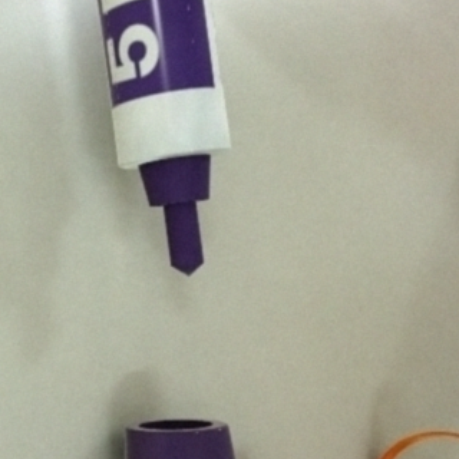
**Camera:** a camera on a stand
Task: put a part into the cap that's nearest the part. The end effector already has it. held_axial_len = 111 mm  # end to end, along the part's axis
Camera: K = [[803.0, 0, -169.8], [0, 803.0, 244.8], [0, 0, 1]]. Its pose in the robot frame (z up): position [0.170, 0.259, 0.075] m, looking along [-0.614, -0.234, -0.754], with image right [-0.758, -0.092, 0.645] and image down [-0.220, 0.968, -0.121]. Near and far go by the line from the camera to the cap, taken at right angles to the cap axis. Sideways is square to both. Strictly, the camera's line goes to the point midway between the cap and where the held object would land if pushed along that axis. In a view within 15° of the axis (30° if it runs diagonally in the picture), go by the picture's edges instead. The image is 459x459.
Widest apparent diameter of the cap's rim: 74 px
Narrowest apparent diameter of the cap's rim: 10 px

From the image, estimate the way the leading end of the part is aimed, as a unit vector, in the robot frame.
[-0.28, 0.96, -0.02]

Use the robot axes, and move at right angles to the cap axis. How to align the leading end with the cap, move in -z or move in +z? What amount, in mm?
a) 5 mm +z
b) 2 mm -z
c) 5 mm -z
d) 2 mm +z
c
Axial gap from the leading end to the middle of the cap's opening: 24 mm
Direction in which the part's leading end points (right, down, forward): [0.11, 0.99, -0.04]
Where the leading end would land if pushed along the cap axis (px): x=207, y=424
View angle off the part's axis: 88°
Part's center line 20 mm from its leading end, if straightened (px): x=174, y=155
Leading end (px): x=189, y=276
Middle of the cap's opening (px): x=174, y=424

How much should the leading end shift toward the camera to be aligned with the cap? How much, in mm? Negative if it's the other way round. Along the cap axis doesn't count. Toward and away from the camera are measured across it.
-1
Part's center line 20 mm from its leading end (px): x=173, y=154

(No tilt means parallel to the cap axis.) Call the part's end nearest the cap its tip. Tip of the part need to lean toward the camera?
Yes

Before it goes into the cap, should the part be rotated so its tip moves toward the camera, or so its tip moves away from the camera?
It should be rotated so its tip moves toward the camera.
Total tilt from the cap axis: 4°
